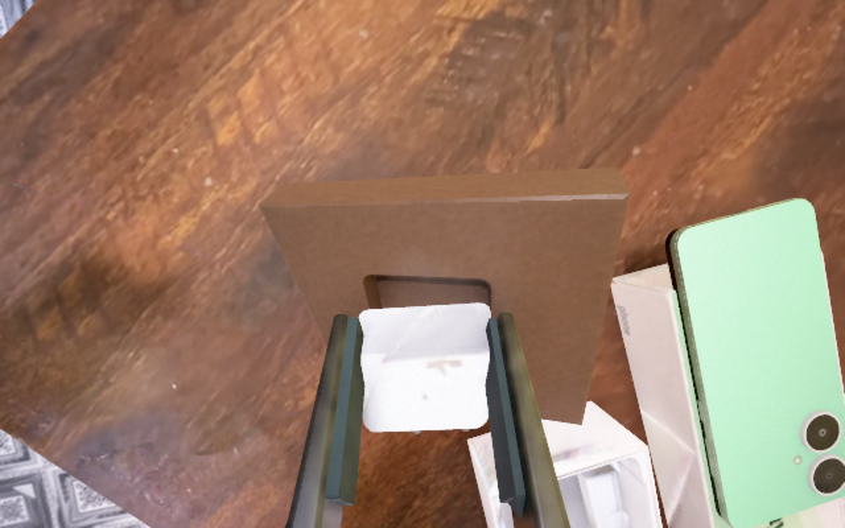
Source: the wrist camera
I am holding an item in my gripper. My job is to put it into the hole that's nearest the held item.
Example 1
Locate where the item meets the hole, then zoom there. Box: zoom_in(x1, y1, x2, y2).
zoom_in(320, 250, 540, 470)
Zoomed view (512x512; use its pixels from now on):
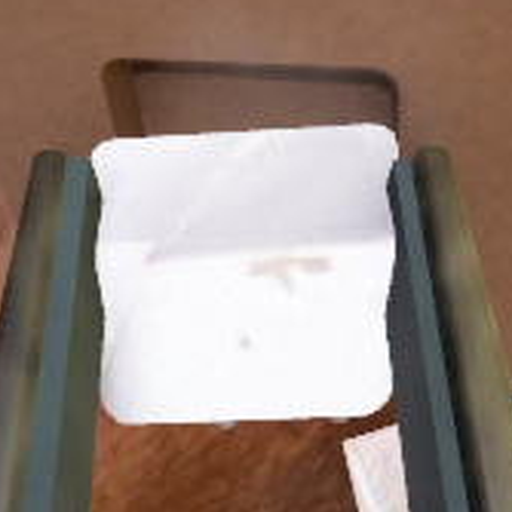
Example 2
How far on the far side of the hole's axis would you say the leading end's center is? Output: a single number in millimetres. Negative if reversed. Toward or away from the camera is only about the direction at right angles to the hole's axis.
2
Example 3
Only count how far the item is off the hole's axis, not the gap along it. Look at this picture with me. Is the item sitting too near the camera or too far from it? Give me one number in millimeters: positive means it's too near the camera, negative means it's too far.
-2 mm
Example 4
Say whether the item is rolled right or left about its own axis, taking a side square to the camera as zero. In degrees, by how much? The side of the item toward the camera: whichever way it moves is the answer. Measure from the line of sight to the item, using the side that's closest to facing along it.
5 deg left
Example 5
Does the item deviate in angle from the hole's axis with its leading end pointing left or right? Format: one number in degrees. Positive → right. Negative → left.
-14
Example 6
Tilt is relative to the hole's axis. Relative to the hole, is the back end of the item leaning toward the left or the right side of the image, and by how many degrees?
Toward the right side, 14 degrees
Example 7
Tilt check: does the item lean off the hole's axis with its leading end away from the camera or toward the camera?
Away
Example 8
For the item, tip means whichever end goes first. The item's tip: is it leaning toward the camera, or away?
away
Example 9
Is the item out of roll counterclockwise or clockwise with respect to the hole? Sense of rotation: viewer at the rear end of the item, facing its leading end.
Clockwise
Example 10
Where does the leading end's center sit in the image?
(243, 220)
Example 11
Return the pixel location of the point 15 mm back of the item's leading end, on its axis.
(243, 303)
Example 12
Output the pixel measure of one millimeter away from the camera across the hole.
4.0
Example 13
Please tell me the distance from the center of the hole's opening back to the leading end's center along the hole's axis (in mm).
8
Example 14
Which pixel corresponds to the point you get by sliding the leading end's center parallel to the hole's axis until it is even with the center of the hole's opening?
(255, 183)
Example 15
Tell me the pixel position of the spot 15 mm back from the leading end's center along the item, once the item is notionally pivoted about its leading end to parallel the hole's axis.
(218, 301)
